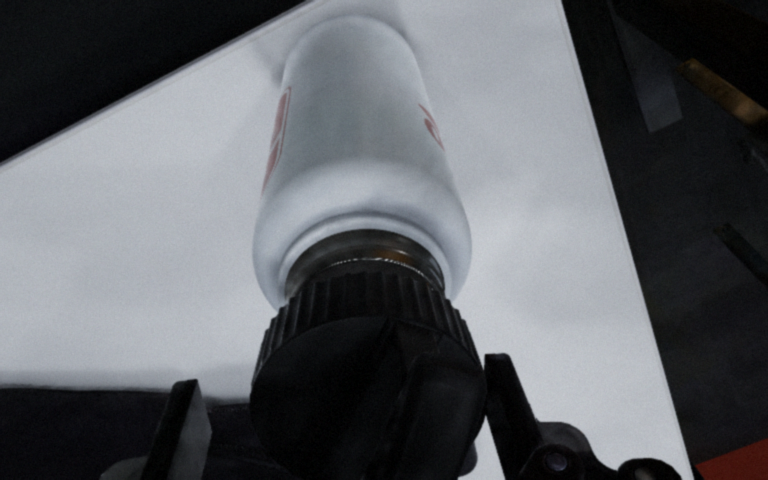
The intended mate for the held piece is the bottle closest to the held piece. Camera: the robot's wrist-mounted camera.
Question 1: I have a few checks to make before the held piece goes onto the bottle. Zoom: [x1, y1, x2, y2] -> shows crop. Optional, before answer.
[90, 60, 510, 480]
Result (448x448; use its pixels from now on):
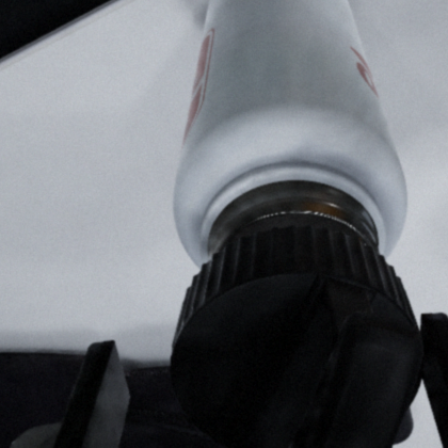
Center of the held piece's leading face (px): [296, 320]
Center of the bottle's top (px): [295, 277]
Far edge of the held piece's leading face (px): [300, 401]
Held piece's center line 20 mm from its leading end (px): [298, 368]
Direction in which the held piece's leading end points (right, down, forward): [-0.06, -0.48, 0.88]
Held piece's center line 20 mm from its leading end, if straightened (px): [299, 375]
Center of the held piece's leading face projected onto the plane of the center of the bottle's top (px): [292, 263]

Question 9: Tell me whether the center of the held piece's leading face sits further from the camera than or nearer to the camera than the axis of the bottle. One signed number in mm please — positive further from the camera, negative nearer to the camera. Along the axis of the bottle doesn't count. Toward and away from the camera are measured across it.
-6.4

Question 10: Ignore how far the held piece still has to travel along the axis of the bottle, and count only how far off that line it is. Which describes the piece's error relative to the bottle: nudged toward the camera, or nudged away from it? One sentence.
It's nudged toward the camera.

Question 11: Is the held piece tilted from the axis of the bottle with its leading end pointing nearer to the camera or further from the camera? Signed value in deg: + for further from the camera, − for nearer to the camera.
+8

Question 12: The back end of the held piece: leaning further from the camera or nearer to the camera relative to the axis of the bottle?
Nearer
